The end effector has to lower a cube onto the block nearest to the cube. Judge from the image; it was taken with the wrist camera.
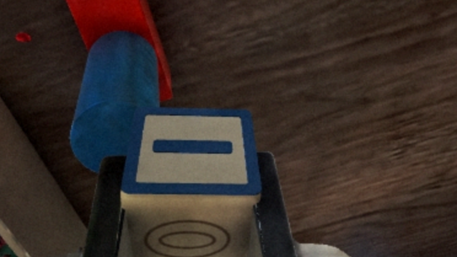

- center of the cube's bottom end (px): (189, 151)
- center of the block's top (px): (116, 142)
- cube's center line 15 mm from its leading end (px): (190, 192)
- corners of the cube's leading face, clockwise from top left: (135, 104), (250, 109), (235, 191), (136, 188)
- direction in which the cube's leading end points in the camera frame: [-0.04, -0.64, 0.77]
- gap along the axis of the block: 23.5 mm
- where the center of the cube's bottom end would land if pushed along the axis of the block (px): (184, 107)
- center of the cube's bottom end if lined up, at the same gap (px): (111, 190)
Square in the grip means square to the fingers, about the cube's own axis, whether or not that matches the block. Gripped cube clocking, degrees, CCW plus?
-5°
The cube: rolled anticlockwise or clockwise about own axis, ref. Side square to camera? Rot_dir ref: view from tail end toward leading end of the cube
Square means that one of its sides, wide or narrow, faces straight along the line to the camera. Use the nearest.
clockwise
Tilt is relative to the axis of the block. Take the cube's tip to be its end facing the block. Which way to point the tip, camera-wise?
Away from the camera.
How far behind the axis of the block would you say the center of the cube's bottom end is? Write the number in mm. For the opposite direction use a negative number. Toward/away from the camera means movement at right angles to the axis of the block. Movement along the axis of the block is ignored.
-13.1
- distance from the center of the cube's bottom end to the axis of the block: 25.4 mm
